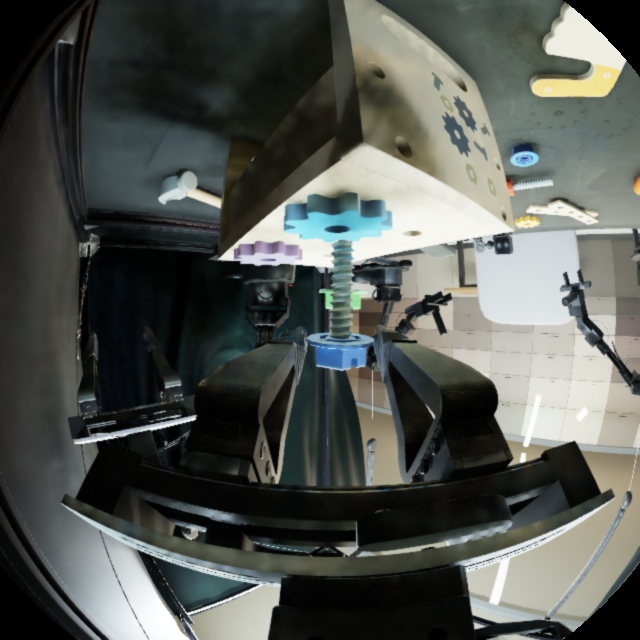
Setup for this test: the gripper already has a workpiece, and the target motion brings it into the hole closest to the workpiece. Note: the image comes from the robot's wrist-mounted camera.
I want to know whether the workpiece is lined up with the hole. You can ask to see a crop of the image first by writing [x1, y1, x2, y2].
[280, 210, 410, 340]
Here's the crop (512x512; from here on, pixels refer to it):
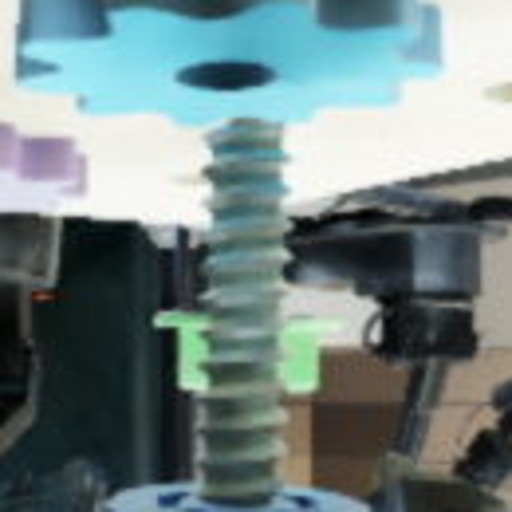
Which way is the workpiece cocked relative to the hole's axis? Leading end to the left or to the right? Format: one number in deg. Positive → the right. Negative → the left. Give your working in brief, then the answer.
Leading end at [243, 129]
30 mm back along its center line: [238, 370]
If it were straight, that would be at [247, 371]
The difference has a component of 9.1 px to the left
At about 8.13 px/mm, that's 9.1 / 8.13 = 1.1 mm
Its rear end leans asin(1.1 / 30) = 2° that way, so its leading end points to the right
Answer: 2
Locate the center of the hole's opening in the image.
[226, 77]
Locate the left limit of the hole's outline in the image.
[173, 78]
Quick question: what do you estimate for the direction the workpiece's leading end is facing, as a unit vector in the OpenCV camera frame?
[0.02, -0.99, -0.12]
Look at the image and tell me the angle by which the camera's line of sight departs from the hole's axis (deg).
73
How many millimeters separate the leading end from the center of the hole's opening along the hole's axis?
6.9 mm
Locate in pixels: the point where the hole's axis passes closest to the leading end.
[228, 130]
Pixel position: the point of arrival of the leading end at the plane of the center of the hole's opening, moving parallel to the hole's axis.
[242, 76]
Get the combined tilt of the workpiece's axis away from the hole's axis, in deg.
5
